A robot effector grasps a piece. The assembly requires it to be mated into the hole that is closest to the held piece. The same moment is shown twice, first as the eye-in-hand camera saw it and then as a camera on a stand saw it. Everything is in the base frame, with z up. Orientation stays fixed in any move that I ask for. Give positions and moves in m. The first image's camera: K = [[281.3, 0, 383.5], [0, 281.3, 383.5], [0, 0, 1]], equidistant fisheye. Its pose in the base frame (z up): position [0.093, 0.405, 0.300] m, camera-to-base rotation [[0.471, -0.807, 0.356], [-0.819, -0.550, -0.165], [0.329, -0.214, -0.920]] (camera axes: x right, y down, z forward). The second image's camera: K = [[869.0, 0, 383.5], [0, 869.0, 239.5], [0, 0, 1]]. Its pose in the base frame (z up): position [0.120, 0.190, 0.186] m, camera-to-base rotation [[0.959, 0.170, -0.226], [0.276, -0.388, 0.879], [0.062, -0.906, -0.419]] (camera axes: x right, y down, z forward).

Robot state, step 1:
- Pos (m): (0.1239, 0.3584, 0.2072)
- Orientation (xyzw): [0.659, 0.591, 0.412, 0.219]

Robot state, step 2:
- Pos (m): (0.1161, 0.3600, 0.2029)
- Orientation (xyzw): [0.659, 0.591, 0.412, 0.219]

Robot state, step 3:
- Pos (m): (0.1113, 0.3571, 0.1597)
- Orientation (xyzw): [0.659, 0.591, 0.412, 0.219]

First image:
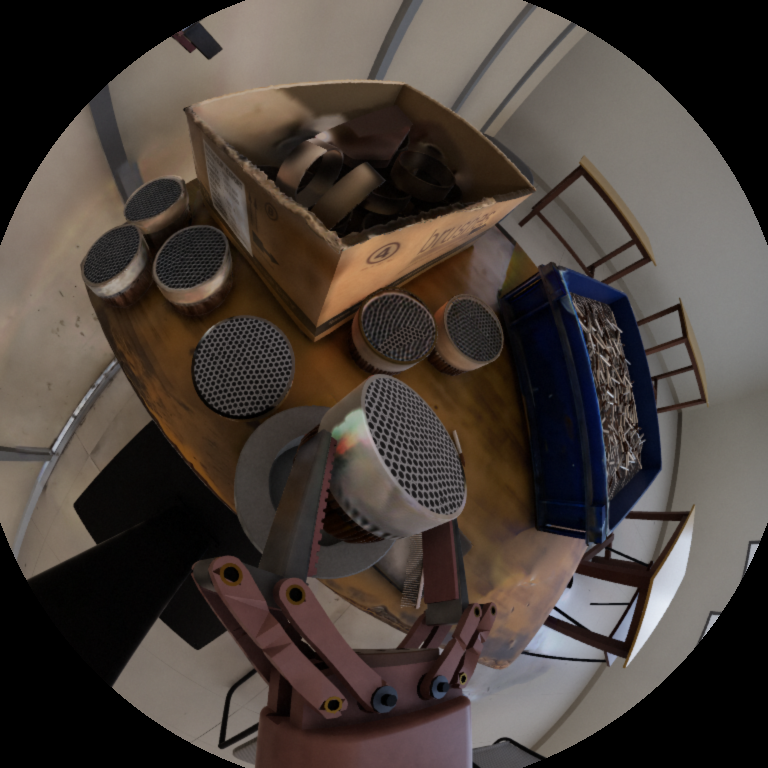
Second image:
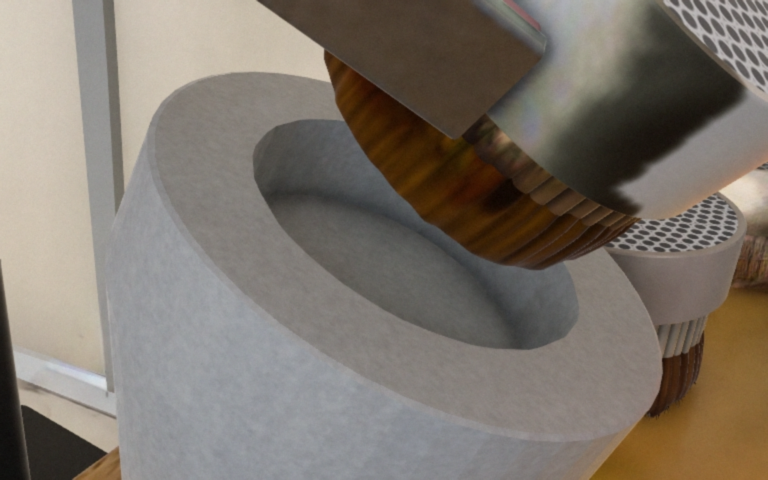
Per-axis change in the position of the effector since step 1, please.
(-0.0126, -0.0013, -0.0475)
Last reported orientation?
[0.659, 0.591, 0.412, 0.219]
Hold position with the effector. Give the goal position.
(0.1113, 0.3571, 0.1597)
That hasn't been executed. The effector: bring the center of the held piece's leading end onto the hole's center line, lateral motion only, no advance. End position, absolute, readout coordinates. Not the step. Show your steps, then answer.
Now at (0.1113, 0.3571, 0.1597)
Move by (0.0029, 0.0031, -0.0012)
x: 0.1113 + 0.0029 = 0.1142
y: 0.3571 + 0.0031 = 0.3602
z: 0.1597 - 0.0012 = 0.1585
Answer: (0.1142, 0.3602, 0.1585)
